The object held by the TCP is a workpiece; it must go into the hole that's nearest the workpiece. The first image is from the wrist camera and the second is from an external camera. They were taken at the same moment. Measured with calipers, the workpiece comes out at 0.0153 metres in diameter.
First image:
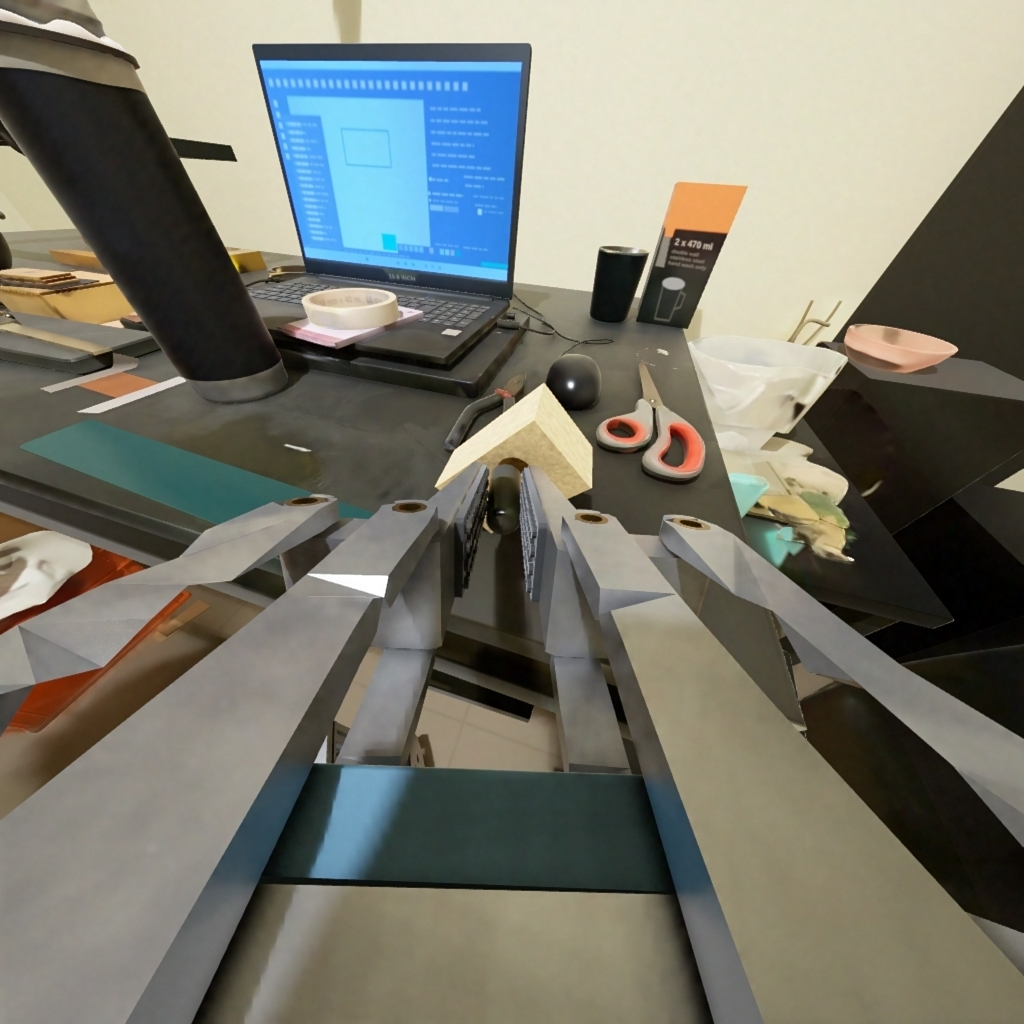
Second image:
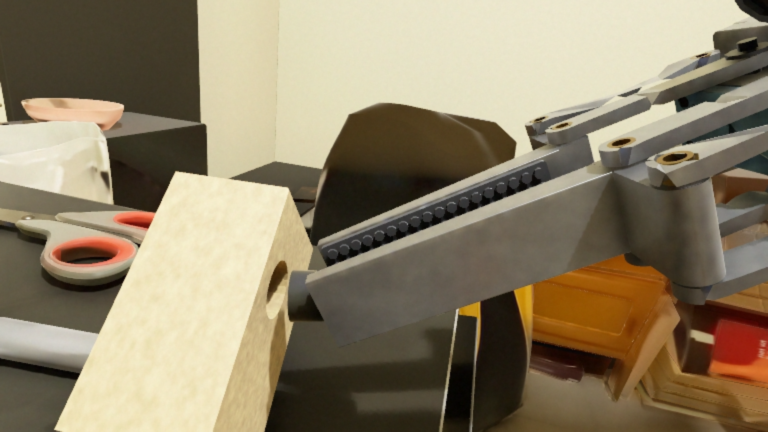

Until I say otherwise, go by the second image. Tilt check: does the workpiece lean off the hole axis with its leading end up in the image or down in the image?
Down
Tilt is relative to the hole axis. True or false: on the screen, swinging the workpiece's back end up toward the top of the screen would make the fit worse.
True
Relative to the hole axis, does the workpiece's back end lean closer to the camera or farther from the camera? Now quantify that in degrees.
5 degrees farther
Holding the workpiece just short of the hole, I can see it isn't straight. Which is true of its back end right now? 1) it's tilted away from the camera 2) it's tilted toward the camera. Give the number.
1
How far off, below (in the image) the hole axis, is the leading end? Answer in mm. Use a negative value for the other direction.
1.1
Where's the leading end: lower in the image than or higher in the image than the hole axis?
Lower
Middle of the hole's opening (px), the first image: (514, 472)
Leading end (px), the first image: (505, 477)
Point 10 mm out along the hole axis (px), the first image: (510, 485)
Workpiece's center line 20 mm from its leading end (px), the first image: (503, 504)
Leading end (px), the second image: (292, 295)
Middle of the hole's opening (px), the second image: (277, 289)
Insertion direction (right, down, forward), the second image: [-0.99, -0.15, 0.09]
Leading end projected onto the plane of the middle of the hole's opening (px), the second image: (273, 292)
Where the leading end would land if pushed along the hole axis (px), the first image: (508, 470)
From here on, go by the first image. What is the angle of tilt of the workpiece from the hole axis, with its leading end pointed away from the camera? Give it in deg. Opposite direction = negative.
6
